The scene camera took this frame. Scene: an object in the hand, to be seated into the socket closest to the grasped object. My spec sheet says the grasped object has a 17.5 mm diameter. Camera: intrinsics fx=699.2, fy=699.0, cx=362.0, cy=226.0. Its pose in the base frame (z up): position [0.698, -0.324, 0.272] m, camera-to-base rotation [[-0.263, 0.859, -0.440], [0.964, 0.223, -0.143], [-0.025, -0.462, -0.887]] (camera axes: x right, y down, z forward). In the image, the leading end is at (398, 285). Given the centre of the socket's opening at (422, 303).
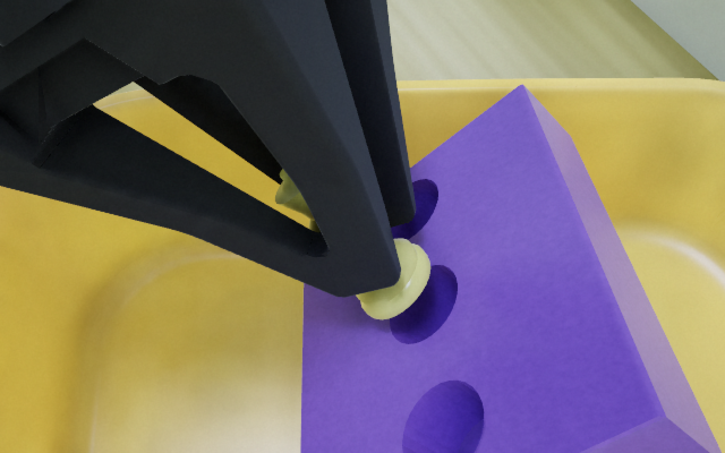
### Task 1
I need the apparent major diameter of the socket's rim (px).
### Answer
88
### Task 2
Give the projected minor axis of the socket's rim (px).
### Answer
54
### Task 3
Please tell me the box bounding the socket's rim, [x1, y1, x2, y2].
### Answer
[389, 265, 457, 343]
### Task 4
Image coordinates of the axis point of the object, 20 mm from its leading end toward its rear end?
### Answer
(334, 226)
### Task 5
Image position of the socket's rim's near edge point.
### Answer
(446, 320)
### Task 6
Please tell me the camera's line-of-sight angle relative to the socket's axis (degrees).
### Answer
52
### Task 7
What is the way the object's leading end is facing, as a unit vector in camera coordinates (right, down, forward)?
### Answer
[0.65, 0.61, 0.45]
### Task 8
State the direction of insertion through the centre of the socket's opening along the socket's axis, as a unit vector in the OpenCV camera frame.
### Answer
[0.69, 0.52, 0.51]
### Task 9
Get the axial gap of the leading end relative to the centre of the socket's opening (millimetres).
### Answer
5.9
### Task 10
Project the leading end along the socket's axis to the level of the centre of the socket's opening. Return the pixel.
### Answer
(417, 298)
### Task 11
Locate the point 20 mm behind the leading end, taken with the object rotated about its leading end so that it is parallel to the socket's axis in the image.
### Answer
(330, 235)
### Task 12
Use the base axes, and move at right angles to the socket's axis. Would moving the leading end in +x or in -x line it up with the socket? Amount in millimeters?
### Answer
1.4 mm +x
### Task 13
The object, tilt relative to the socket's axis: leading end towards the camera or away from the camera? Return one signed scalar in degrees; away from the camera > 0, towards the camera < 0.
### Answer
-3
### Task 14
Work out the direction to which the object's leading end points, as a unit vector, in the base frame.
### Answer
[0.15, 0.70, -0.70]
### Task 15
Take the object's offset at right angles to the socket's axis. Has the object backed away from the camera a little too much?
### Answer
Yes
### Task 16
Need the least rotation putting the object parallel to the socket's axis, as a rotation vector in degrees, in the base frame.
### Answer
[0, 5, 4]
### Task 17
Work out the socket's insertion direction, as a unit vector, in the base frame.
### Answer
[0.04, 0.70, -0.71]
